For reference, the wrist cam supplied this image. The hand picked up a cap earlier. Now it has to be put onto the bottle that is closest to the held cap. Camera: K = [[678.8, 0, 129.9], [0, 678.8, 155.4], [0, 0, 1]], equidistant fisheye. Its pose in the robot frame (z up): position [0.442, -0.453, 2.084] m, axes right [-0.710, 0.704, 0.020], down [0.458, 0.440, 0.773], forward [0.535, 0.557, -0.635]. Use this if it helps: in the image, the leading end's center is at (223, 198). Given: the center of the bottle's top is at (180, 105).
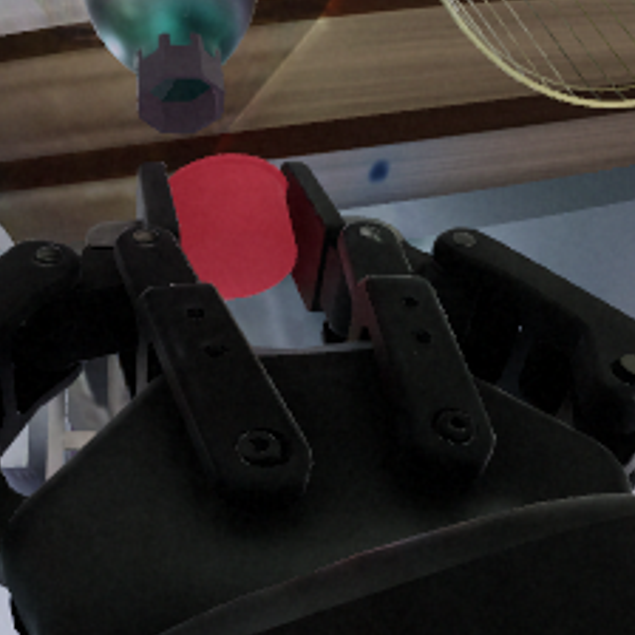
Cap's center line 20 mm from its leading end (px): (233, 264)
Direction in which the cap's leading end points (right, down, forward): [-0.03, -0.72, 0.69]
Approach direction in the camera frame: [-0.02, -0.77, 0.63]
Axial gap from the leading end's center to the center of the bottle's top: 3.37 cm
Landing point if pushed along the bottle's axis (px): (210, 100)
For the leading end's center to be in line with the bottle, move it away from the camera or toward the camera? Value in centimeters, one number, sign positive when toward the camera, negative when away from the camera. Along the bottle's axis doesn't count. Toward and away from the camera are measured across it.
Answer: -0.05
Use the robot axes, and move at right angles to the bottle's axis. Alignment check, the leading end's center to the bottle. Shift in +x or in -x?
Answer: +x
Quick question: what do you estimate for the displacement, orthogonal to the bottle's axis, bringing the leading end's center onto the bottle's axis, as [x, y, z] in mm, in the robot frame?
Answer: [7.2, -4.6, 0.0]
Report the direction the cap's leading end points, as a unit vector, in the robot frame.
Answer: [0.06, 0.05, -1.00]
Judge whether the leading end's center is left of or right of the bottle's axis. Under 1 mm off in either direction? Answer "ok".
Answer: Right
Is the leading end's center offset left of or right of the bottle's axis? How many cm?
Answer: Right, 0.85 cm
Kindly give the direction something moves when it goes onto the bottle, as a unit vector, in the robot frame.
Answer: [0.00, 0.00, -1.00]
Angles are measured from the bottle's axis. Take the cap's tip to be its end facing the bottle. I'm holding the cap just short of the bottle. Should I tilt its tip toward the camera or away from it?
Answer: Toward the camera.
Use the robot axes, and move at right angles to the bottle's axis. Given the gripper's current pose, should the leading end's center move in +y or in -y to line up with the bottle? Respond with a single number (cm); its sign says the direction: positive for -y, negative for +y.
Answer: 0.46
